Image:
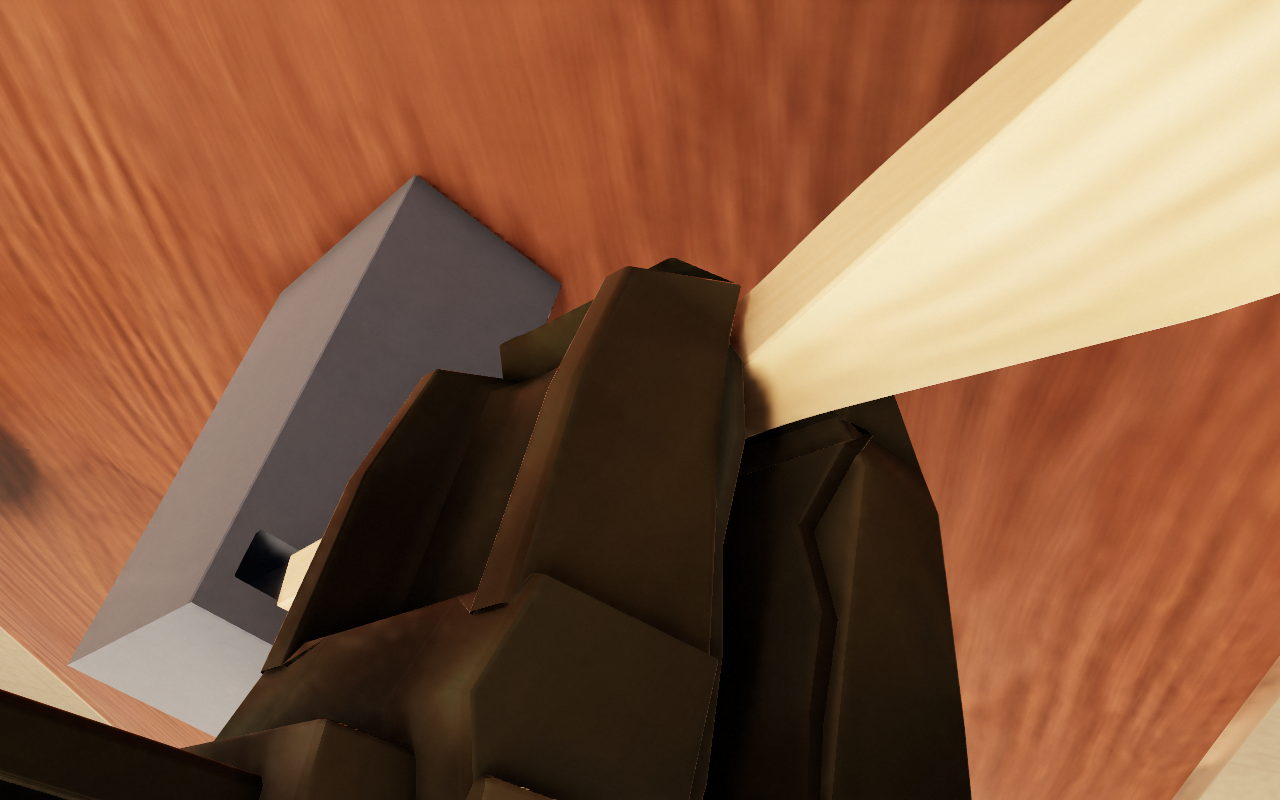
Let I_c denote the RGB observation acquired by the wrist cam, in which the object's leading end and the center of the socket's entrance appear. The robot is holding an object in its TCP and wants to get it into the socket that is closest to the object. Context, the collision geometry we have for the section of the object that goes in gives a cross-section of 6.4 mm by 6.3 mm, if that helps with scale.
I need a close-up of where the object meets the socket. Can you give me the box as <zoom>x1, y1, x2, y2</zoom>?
<zoom>80, 470, 410, 800</zoom>
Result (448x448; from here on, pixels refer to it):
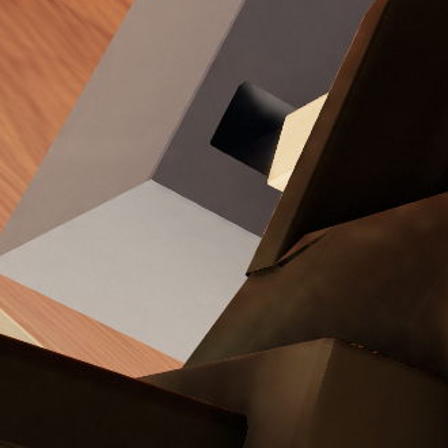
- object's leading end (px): [311, 163]
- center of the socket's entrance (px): [258, 129]
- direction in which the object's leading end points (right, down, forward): [-0.64, 0.32, 0.70]
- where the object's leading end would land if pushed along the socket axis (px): [181, 221]
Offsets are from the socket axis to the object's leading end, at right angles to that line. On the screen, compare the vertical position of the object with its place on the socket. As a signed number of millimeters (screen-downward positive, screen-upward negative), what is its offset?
+4.6 mm
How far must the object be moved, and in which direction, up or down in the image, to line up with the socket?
4.6 mm up
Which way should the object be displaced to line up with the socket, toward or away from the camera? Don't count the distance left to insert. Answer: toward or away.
away
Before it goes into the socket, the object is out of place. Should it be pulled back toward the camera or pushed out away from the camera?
Pushed out
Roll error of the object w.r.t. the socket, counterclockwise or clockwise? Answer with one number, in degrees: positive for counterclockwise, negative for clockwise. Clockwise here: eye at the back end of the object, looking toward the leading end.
9.1
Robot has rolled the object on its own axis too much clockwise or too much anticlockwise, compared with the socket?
anticlockwise
